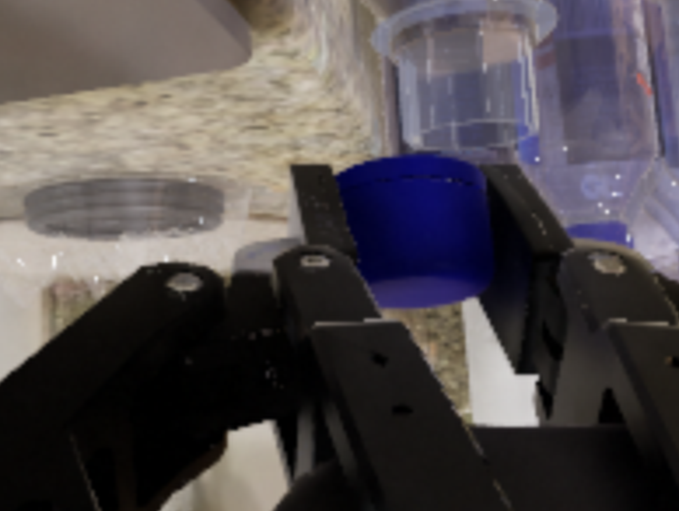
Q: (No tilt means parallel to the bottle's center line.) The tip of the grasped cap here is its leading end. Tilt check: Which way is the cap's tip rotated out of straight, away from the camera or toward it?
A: The tip is rotated 11° away from the camera.
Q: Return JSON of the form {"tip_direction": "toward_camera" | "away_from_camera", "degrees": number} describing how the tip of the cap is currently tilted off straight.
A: {"tip_direction": "away_from_camera", "degrees": 11}
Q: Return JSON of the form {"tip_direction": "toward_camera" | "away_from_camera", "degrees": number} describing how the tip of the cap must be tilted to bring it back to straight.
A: {"tip_direction": "toward_camera", "degrees": 11}
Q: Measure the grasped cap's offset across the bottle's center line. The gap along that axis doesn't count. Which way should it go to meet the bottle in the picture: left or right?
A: Right
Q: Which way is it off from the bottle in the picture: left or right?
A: Left
